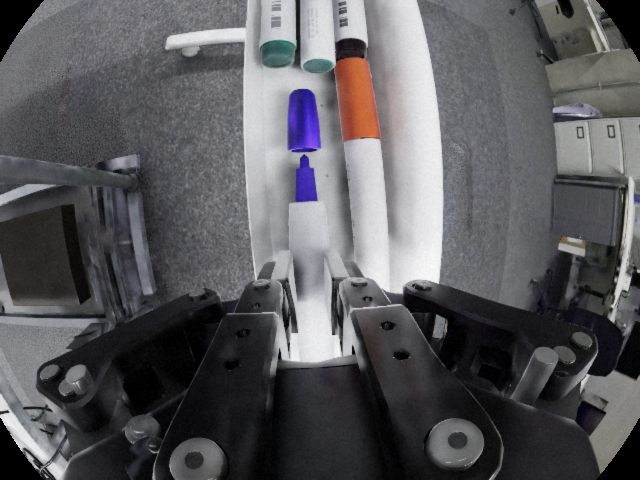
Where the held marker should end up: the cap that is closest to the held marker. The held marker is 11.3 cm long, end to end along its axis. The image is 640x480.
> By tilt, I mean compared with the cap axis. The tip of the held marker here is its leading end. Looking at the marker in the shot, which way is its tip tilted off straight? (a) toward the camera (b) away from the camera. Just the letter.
b
